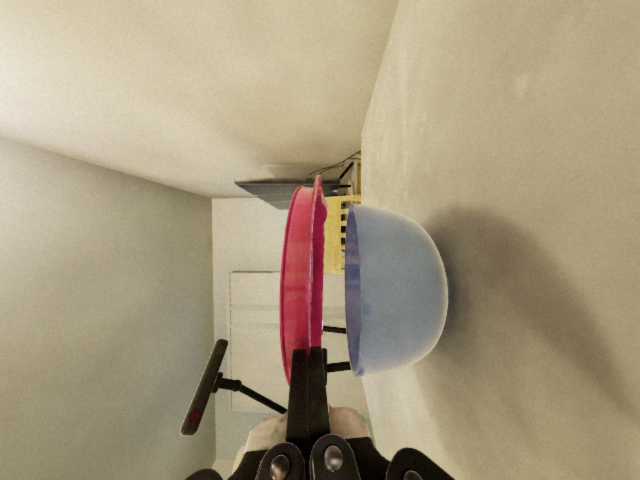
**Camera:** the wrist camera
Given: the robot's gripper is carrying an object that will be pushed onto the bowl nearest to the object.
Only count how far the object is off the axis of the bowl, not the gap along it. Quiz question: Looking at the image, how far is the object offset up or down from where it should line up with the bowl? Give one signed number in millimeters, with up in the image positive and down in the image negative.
+4 mm
